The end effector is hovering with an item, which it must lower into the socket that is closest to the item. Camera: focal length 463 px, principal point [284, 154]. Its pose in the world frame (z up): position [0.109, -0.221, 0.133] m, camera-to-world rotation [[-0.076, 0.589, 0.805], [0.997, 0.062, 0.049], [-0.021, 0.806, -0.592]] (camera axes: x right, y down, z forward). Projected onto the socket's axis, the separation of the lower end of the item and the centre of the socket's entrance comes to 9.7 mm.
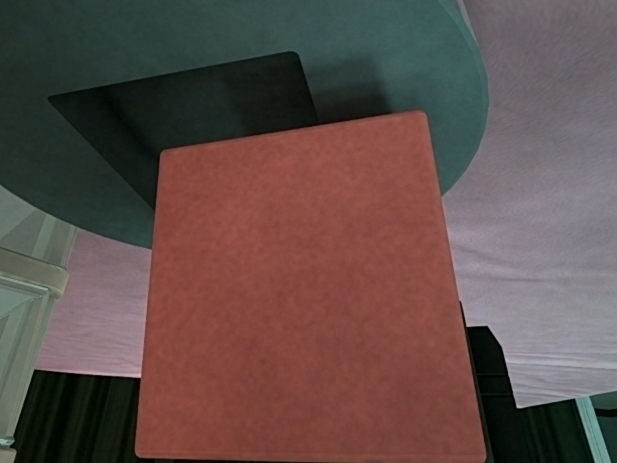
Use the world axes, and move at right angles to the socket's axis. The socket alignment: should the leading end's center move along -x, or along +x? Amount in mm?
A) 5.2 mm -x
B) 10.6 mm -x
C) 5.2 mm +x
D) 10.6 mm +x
C

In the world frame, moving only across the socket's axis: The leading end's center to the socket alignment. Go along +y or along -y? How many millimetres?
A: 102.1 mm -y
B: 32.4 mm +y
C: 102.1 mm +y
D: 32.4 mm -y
D

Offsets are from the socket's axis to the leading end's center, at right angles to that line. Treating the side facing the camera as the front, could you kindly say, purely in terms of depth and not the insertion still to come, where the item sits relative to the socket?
In front of it

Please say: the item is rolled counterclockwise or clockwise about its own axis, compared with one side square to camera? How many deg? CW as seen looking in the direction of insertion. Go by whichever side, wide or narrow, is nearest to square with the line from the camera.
counterclockwise, 11.6°

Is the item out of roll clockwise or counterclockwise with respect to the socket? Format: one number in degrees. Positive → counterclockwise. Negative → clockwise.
1.5

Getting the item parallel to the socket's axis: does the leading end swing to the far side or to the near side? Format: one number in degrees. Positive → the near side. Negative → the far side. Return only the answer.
-11.6

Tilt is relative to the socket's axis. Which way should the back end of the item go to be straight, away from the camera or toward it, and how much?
Toward the camera, 11.6 degrees.

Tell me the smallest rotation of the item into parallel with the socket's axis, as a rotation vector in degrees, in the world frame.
[4, -12, 0]

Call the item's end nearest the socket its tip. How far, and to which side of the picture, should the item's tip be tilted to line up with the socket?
3.7° to the right

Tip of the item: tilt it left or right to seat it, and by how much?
Right by 3.7°

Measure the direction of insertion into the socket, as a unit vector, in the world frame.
[0.00, 0.00, -1.00]

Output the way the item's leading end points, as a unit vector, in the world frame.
[-0.20, -0.06, -0.98]
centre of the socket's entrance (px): [214, 155]
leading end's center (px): [313, 177]
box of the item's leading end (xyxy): [157, 105, 427, 219]
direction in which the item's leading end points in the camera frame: [-0.03, -0.91, 0.41]
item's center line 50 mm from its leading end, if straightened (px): [316, 343]
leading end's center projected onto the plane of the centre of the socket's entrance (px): [312, 152]
